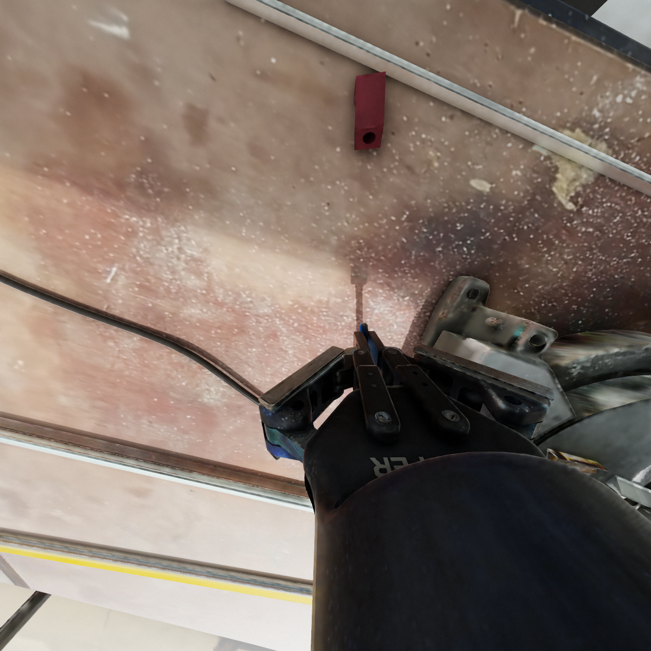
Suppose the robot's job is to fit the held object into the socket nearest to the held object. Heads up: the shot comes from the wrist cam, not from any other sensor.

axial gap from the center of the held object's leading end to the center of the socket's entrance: 156 mm
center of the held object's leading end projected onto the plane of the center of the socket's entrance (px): (369,138)
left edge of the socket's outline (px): (362,139)
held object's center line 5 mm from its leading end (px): (363,328)
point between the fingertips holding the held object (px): (363,341)
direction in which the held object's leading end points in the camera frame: [-0.02, -1.00, 0.06]
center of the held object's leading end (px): (363,322)
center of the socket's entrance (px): (369,138)
